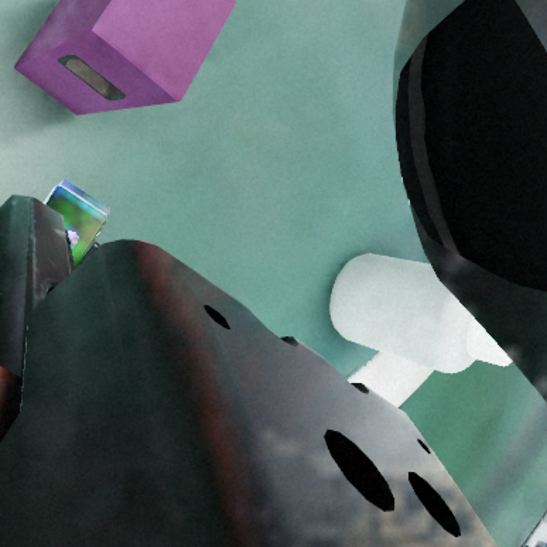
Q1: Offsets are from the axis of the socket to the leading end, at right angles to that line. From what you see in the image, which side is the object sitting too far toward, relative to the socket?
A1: The right

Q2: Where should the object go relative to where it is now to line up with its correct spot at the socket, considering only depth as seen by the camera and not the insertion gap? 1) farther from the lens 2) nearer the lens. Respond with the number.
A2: 1
